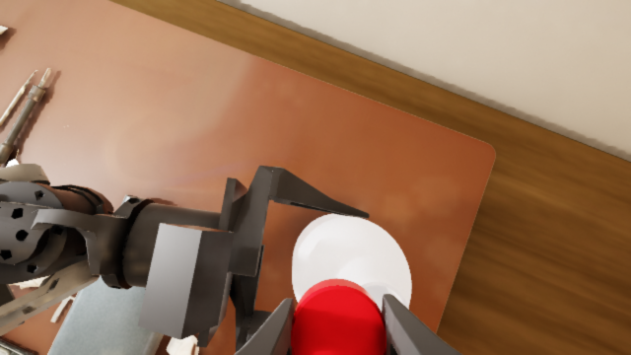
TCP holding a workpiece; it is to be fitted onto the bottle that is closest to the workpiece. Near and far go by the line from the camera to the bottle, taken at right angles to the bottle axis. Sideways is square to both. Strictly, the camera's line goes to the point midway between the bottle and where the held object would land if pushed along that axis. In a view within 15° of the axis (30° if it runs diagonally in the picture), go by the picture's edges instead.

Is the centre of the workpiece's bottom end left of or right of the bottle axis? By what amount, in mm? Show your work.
Leading end at (337, 323), bottle at (377, 315)
Gap along the axis ≈ 6.0 mm
Pushed straight on, it lands at (335, 319)
Its miss has a component of 38.6 px left
Scale that way ≈ 2.69 px/mm
Offset = 38.6 / 2.69 = 14.3 mm
Final answer: left, 14.3 mm
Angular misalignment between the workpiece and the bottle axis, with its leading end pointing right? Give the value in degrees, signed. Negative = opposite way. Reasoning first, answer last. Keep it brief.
Leading end at (337, 323)
10 mm back along its center line: (338, 332)
If it were straight, that would be at (339, 333)
The difference has a component of 0.8 px left
At about 3.12 px/mm, that's 0.8 / 3.12 = 0.3 mm
Its tail end leans asin(0.3 / 10) = 2° that way, so its leading end points right
Final answer: +2
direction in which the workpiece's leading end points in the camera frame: [0.03, 0.17, 0.98]
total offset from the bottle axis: 15.4 mm
